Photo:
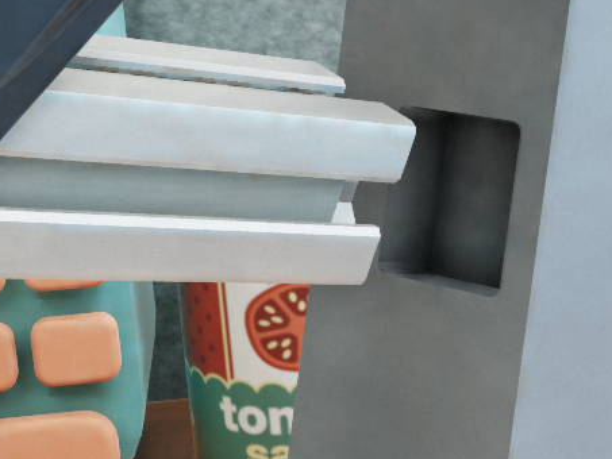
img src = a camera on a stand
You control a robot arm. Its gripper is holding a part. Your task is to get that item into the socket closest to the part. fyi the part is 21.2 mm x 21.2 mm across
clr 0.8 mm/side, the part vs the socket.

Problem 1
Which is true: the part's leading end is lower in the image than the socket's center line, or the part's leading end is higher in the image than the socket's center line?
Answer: higher

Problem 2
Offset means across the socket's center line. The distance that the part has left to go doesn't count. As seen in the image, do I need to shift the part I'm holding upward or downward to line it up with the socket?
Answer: downward

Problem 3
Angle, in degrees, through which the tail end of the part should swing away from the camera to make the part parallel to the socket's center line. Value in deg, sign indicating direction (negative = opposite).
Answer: 0

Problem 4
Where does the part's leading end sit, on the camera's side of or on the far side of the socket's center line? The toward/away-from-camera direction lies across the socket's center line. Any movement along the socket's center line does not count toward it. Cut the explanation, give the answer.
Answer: camera's side

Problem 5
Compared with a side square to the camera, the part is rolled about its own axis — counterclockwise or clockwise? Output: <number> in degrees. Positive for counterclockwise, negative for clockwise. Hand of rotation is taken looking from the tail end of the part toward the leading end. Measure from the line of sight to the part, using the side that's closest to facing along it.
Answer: -21

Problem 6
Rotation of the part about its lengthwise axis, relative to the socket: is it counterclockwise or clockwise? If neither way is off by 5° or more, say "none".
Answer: clockwise

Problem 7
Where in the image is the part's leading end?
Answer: [335, 171]

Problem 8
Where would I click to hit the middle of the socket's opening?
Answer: [447, 199]

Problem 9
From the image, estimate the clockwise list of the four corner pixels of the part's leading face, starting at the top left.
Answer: [308, 57], [418, 125], [362, 289], [257, 215]

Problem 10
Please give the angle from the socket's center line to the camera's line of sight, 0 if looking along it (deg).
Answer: 45°

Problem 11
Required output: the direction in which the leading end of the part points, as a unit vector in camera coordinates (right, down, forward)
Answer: [0.62, 0.04, 0.78]

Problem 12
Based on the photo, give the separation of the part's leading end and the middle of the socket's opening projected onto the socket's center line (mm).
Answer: 24.4 mm

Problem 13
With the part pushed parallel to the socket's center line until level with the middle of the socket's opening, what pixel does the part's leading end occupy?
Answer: [475, 183]

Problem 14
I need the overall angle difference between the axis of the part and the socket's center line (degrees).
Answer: 0°
